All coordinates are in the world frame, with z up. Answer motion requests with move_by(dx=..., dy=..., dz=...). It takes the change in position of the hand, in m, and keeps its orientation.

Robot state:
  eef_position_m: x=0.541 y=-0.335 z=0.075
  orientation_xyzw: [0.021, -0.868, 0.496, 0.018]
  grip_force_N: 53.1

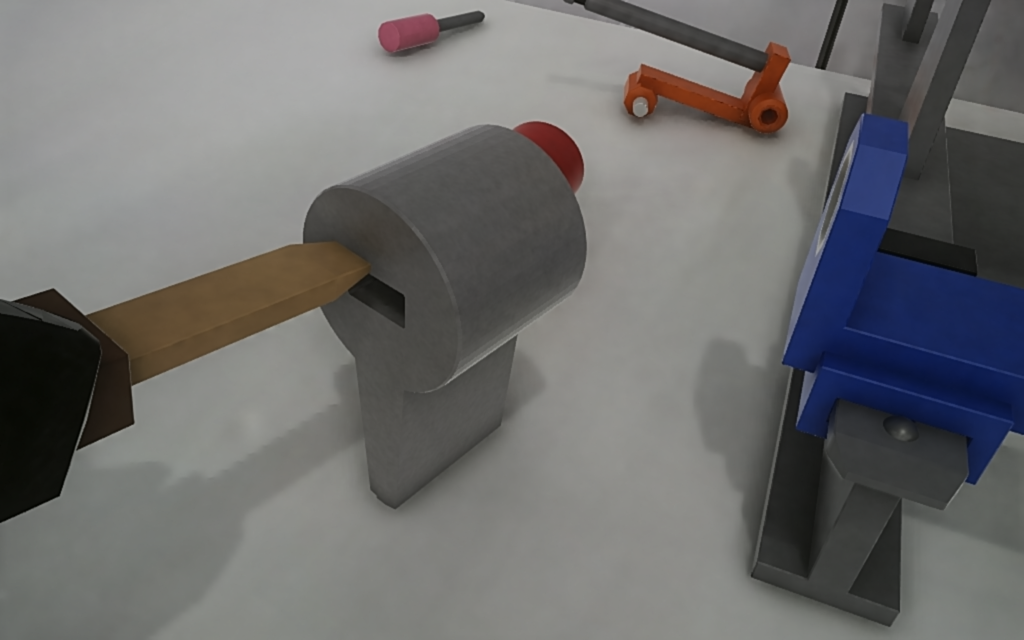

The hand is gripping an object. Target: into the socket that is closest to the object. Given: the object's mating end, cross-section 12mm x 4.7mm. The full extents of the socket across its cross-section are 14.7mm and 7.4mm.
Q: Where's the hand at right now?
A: x=0.541 y=-0.335 z=0.075
